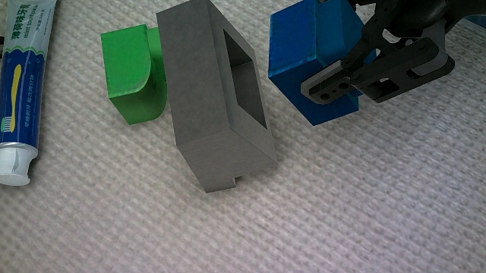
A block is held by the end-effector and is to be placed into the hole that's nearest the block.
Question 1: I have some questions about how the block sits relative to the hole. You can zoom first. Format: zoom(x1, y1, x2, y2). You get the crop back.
zoom(150, 0, 410, 260)
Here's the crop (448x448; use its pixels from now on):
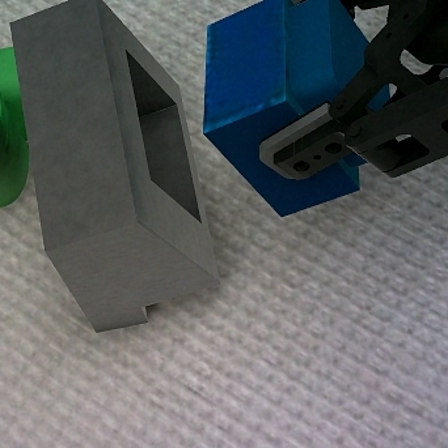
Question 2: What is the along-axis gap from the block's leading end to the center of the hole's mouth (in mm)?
41.6
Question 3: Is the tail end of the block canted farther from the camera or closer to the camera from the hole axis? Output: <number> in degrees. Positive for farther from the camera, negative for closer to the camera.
-12
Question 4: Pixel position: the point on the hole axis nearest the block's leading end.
(249, 110)
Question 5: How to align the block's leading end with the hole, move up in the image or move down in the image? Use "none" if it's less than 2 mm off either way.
Up
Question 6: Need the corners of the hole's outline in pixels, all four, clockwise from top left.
(125, 48), (176, 104), (201, 223), (150, 179)
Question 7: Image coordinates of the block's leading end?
(244, 122)
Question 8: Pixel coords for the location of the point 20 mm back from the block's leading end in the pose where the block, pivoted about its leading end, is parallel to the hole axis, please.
(287, 107)
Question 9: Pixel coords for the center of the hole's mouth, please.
(164, 139)
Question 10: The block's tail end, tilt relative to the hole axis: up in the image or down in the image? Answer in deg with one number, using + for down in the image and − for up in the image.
-3
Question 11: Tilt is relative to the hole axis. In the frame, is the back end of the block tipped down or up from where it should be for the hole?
up
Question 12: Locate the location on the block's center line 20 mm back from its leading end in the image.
(284, 105)
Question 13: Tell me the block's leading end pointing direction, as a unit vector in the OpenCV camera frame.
[-0.83, 0.30, 0.47]
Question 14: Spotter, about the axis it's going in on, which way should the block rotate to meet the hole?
Counterclockwise
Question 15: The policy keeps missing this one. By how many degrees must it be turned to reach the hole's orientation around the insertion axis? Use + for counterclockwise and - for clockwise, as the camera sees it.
20°
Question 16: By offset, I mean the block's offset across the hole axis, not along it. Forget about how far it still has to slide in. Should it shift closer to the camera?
No
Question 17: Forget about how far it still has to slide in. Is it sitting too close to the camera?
Yes
